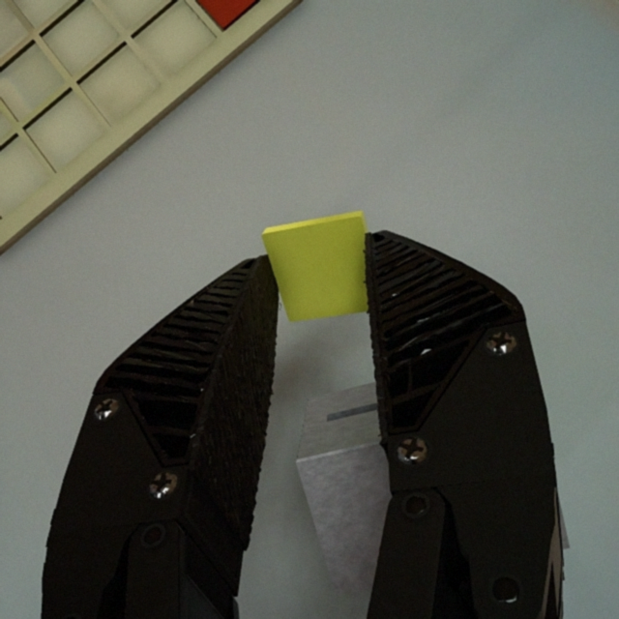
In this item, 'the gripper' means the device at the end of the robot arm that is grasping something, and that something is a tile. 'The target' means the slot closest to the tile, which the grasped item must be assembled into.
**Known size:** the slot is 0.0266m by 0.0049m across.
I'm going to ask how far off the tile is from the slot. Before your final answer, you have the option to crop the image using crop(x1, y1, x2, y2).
crop(240, 160, 530, 450)
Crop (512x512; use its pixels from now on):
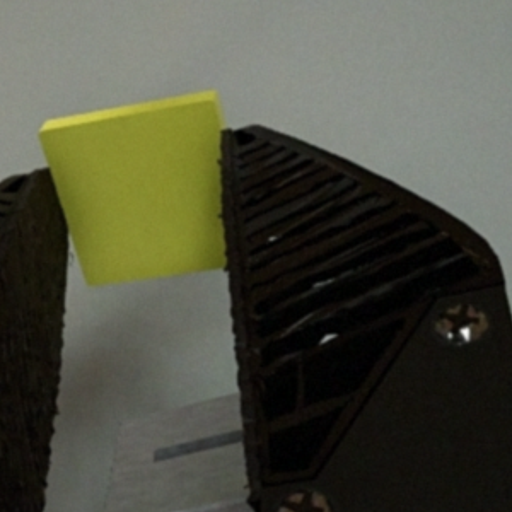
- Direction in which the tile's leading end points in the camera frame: [0.26, 0.86, 0.44]

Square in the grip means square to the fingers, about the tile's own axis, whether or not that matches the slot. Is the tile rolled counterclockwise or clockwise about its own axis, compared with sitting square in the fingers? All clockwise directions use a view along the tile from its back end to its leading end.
Clockwise
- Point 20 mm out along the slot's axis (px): (206, 309)
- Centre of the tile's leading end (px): (170, 269)
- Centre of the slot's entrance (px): (240, 435)

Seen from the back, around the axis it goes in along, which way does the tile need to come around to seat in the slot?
Counterclockwise
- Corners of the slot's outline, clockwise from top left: (154, 450), (327, 408), (330, 420), (153, 462)
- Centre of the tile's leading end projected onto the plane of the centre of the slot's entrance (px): (216, 435)
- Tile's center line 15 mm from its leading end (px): (144, 177)
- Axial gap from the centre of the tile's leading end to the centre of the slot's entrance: 26.5 mm

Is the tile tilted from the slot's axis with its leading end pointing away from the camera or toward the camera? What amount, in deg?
Away, 15°

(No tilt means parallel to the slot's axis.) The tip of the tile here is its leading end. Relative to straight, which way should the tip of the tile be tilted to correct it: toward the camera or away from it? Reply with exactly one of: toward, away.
toward

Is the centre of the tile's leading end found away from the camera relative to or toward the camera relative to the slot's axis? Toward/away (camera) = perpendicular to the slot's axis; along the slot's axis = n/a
Away

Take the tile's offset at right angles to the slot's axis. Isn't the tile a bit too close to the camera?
No
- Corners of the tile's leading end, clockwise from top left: (92, 274), (257, 251), (254, 263), (87, 287)
